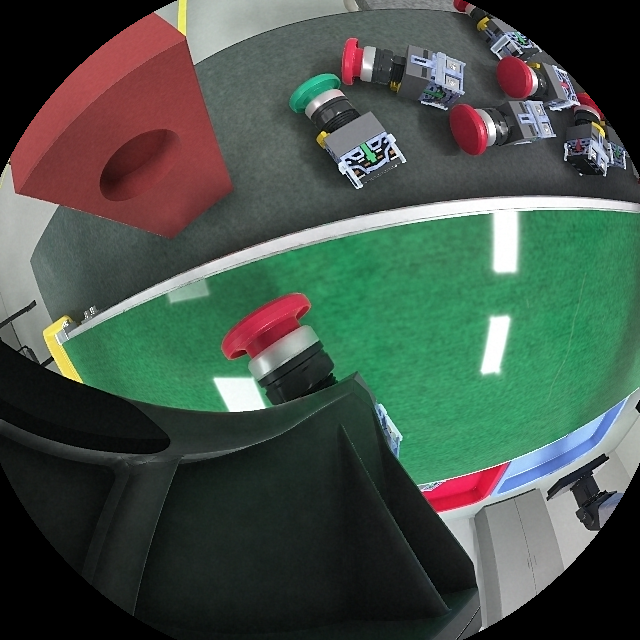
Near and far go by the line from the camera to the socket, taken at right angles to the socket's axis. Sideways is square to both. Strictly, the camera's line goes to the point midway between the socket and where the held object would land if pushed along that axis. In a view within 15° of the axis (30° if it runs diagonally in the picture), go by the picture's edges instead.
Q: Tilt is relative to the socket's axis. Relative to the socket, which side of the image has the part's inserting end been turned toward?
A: Right
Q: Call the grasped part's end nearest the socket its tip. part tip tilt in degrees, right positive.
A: 7
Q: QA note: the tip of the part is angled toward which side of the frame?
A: Right
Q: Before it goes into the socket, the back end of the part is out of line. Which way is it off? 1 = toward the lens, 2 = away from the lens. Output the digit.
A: 1
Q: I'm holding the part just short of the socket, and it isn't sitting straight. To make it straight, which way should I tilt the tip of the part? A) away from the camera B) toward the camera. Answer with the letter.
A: B
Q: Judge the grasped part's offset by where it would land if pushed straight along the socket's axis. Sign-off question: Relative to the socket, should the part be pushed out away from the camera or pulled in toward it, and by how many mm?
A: In toward the camera, 2 mm
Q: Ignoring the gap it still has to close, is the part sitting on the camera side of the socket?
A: No
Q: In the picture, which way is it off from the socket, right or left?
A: right
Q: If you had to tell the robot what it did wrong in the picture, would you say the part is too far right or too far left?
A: I'd say it's too far right.
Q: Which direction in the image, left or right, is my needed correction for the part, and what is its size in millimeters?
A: Left, 3 mm
